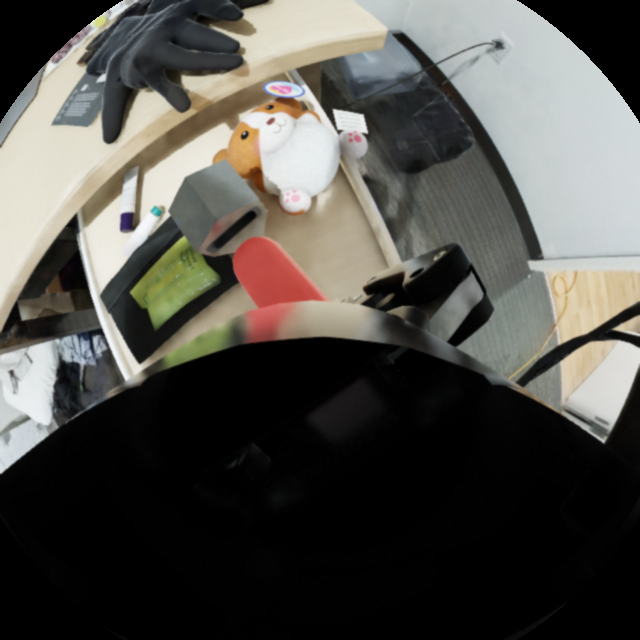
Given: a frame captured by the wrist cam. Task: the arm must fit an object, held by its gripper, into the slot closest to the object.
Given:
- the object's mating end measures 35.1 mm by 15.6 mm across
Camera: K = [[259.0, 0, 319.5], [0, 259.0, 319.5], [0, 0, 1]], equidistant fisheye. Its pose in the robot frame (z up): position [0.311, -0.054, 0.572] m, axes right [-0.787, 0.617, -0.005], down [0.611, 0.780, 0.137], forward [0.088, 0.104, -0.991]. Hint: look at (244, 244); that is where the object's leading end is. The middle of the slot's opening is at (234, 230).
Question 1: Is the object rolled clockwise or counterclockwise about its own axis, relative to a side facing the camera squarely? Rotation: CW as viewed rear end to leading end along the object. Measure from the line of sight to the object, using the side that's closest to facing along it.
counterclockwise
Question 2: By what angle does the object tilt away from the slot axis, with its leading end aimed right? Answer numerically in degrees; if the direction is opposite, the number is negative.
0
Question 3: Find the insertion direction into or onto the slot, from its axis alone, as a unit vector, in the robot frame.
[0.00, -1.00, 0.00]
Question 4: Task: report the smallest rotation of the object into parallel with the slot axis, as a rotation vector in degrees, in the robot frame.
[1, 0, 0]
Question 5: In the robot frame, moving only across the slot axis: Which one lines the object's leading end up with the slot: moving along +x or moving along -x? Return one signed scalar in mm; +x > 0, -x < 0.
-0.8
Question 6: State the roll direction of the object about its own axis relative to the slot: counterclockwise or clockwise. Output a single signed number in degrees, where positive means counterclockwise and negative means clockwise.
15
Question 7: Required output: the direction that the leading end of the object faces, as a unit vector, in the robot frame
[0.00, -1.00, 0.01]
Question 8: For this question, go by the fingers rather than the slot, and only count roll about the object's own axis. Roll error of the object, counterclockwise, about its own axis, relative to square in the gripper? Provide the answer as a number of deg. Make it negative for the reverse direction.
14
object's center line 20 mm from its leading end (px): (262, 267)
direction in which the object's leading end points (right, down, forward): [-0.62, -0.78, -0.12]
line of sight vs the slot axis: 69°
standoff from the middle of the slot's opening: 11.9 mm
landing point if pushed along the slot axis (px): (234, 231)
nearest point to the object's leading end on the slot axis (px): (244, 243)
